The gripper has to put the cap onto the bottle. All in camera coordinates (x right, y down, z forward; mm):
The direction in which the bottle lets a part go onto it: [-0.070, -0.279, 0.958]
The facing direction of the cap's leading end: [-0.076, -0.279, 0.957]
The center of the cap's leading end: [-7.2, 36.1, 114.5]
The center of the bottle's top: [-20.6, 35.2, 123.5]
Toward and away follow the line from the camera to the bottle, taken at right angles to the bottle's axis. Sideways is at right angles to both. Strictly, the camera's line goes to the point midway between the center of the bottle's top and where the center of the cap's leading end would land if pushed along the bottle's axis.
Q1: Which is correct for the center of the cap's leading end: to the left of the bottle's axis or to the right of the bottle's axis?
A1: right
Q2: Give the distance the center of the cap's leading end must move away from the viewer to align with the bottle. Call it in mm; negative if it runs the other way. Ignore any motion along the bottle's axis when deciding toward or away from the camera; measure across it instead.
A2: 2.9
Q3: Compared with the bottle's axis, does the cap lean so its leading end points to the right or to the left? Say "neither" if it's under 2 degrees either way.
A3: neither
